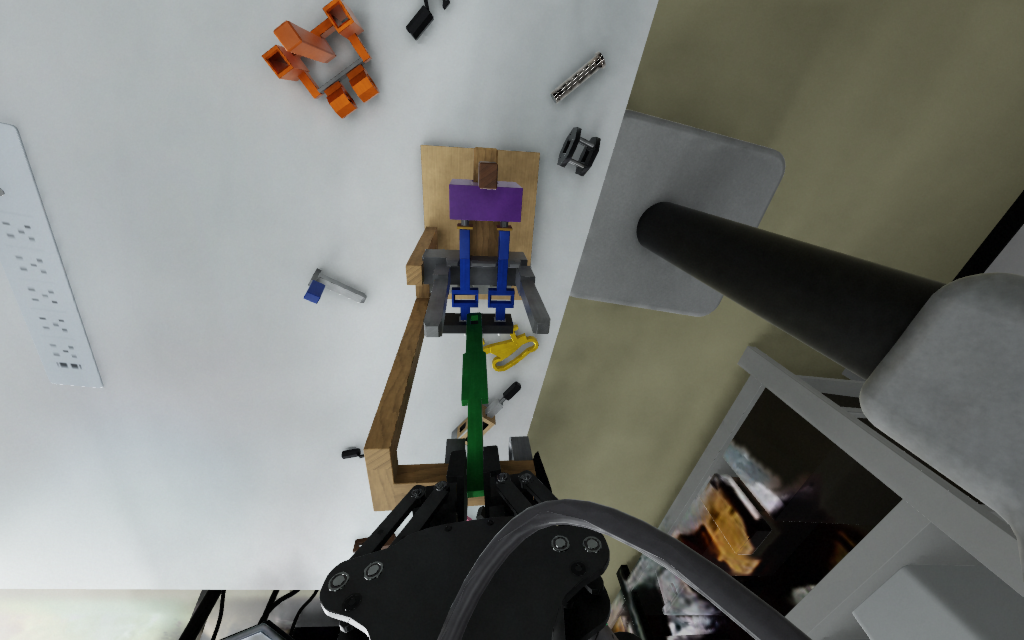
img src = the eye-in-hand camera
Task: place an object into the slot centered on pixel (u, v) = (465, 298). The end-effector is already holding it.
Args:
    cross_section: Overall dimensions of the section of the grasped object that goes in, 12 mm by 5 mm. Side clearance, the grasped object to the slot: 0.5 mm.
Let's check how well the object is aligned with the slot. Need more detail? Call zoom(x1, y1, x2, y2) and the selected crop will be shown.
zoom(420, 270, 520, 370)
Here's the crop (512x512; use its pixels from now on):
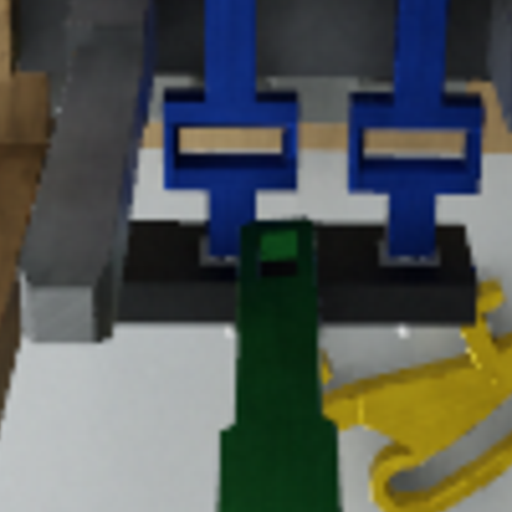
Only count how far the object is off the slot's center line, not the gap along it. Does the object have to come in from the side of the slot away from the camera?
Yes
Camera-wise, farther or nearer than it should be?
Farther
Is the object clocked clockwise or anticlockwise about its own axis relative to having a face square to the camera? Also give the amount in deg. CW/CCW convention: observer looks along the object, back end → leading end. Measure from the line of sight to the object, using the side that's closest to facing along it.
anticlockwise, 5 degrees
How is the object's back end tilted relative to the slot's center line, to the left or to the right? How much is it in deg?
0 degrees
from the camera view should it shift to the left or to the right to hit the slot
to the left
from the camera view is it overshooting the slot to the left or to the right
to the right
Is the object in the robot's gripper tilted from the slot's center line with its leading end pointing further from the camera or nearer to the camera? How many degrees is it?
nearer, 6 degrees
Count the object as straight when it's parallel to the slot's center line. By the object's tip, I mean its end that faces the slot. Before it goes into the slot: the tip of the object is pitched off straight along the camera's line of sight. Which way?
Toward the lens
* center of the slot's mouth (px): (231, 148)
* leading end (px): (277, 223)
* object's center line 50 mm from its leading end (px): (279, 407)
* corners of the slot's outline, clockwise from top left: (175, 127), (286, 128), (286, 168), (176, 167)
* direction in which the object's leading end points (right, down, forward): [-0.09, -0.53, 0.84]
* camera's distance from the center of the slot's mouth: 29.7 cm
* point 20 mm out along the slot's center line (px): (229, 199)
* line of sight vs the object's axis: 31 degrees
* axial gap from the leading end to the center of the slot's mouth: 3.9 mm
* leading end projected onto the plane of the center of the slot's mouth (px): (277, 213)
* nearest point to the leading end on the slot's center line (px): (230, 157)
